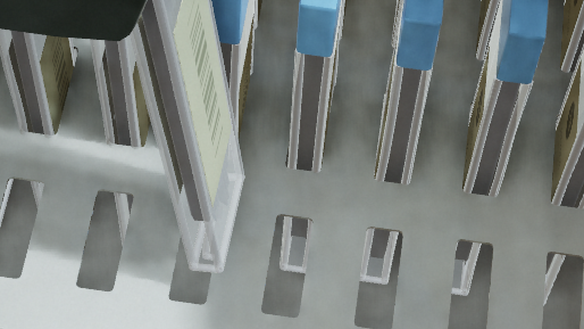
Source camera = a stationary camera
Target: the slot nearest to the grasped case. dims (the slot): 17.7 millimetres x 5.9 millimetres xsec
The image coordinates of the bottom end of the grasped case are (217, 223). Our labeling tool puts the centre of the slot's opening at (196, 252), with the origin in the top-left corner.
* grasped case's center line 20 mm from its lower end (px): (199, 140)
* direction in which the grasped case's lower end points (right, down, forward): [0.08, 0.51, 0.86]
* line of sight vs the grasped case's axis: 36 degrees
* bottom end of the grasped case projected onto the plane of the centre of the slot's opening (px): (218, 240)
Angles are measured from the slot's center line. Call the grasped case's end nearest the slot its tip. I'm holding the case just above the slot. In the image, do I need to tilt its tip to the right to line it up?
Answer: No
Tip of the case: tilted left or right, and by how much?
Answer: Right by 7°
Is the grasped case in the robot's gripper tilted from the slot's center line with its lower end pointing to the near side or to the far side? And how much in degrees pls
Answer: near side, 4 degrees
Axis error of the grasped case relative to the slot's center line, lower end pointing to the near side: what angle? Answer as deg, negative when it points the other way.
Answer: 4
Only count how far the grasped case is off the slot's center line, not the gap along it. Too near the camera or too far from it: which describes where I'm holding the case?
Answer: Too far from it.
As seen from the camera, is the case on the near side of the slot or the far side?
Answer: far
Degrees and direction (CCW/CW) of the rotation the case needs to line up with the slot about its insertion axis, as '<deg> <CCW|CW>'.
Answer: 2 CCW
